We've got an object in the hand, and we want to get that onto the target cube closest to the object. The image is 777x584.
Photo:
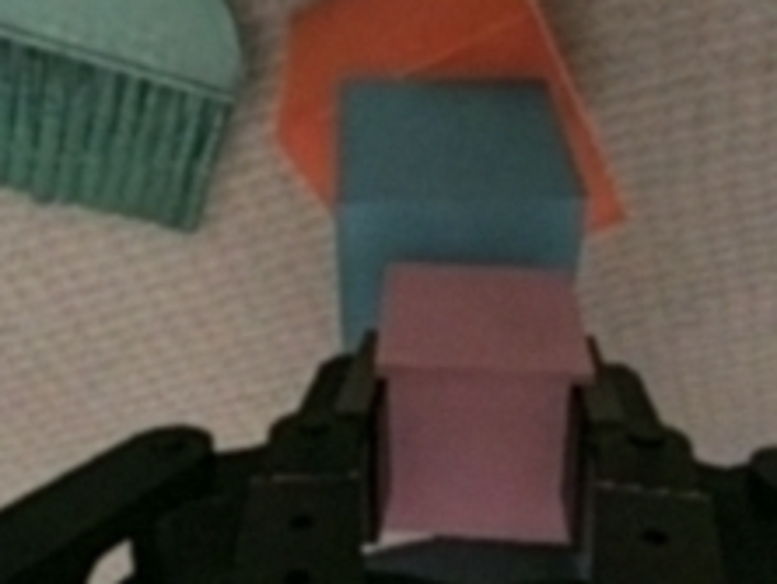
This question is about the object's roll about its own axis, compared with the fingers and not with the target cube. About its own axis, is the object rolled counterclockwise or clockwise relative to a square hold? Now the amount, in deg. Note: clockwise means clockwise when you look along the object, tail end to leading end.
0 degrees
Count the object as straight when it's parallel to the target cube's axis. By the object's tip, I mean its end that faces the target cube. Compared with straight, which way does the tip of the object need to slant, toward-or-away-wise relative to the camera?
Toward the camera
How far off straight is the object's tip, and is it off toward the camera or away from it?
15°, away from the camera
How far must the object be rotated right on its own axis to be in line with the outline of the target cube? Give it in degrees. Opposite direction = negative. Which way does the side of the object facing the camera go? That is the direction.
1
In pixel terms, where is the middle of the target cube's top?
[457, 296]
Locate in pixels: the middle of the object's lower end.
[477, 344]
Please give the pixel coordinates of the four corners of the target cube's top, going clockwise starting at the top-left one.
[331, 202], [591, 196], [560, 372], [342, 380]
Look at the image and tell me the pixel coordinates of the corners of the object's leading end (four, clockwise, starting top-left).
[387, 261], [572, 266], [559, 420], [391, 414]
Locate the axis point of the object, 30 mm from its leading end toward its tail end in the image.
[475, 438]
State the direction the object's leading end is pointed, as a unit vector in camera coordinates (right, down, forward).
[0.06, -0.44, 0.90]
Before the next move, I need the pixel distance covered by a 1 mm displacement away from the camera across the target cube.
3.5
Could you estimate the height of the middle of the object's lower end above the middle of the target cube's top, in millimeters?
15.0 mm
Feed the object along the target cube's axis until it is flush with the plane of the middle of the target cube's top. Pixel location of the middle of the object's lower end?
[469, 293]
